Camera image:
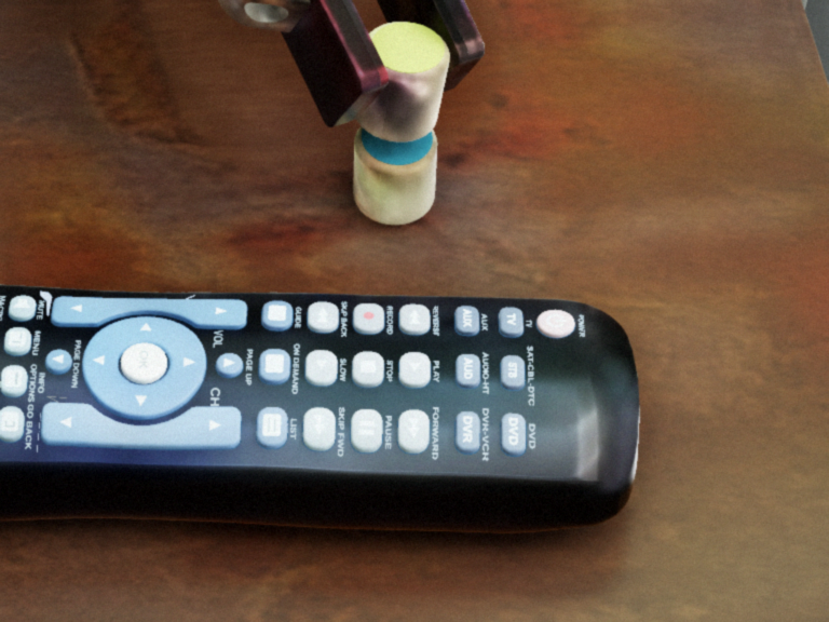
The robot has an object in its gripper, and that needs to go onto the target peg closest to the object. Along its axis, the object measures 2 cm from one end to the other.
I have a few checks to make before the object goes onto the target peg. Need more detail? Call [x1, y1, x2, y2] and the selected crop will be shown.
[290, 10, 480, 200]
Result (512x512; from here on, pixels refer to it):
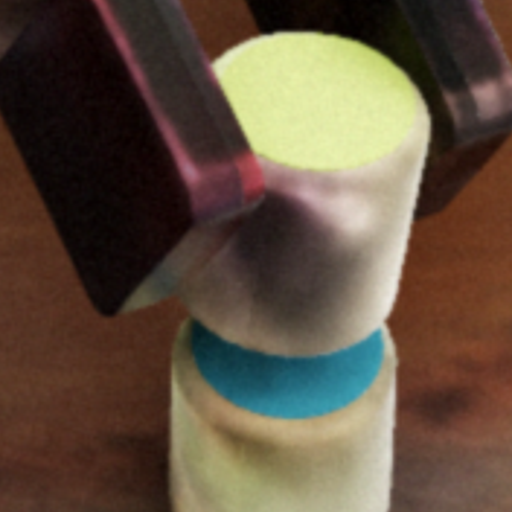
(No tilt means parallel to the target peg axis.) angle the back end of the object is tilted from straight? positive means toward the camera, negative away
-7°
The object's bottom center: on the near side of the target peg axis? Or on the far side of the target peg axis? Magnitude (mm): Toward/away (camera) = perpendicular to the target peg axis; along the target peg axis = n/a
far side, 1.6 mm
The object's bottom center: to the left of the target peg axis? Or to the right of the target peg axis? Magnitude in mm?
left, 0.5 mm
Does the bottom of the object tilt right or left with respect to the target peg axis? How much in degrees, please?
left, 7°
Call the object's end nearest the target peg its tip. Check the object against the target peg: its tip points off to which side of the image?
Left
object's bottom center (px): (280, 282)
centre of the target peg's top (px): (284, 351)
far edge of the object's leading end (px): (281, 205)
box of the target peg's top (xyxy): [173, 267, 396, 436]
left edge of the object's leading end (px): (166, 268)
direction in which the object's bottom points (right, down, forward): [-0.15, 0.69, 0.71]
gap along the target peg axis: 6.6 mm
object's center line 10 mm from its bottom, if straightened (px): (283, 200)
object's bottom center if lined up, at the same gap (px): (286, 298)
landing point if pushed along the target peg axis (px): (278, 336)
